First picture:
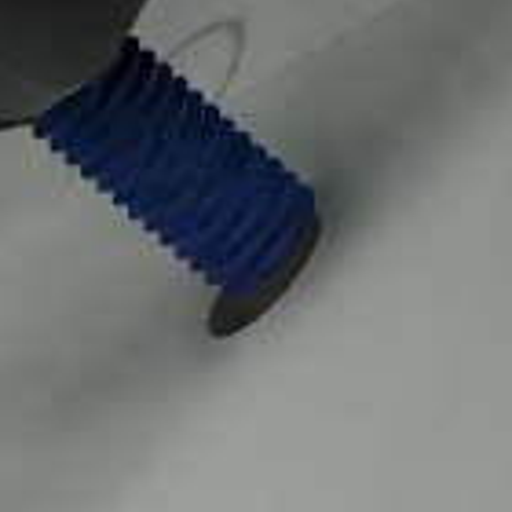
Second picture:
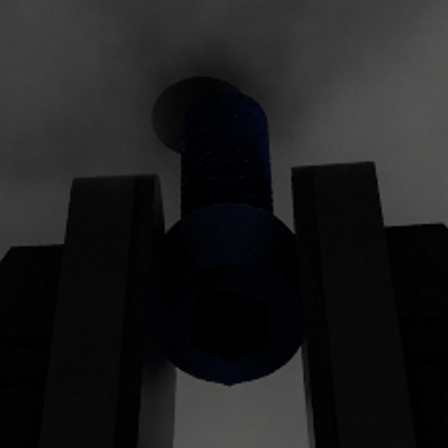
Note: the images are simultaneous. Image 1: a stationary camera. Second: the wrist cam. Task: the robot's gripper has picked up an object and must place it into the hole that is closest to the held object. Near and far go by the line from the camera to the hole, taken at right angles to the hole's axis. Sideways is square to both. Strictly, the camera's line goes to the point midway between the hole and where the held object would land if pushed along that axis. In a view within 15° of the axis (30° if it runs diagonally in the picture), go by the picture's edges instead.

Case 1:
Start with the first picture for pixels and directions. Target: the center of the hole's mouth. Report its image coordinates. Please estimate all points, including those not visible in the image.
(262, 273)

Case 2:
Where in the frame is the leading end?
(268, 244)

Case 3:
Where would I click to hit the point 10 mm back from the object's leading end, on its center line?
(145, 139)

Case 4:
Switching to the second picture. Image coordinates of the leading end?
(224, 123)

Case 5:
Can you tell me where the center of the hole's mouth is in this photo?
(201, 118)

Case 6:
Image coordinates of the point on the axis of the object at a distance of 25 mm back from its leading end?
(229, 302)

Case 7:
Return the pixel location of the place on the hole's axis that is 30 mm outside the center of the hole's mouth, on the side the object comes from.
(210, 349)

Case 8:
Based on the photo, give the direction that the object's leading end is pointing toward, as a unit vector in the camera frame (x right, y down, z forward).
[-0.04, -0.47, 0.88]

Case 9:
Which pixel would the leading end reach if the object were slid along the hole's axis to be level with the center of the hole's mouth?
(223, 113)

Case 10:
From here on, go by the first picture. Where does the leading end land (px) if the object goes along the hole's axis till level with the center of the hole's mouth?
(286, 259)

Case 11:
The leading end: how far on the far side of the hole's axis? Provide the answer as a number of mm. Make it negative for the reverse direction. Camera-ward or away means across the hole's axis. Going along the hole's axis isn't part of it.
-1.5

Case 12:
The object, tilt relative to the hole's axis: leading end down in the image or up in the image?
Down

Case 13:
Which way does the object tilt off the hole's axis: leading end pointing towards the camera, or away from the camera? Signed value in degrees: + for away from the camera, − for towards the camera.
-2

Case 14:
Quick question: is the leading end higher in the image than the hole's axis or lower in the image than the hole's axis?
Higher
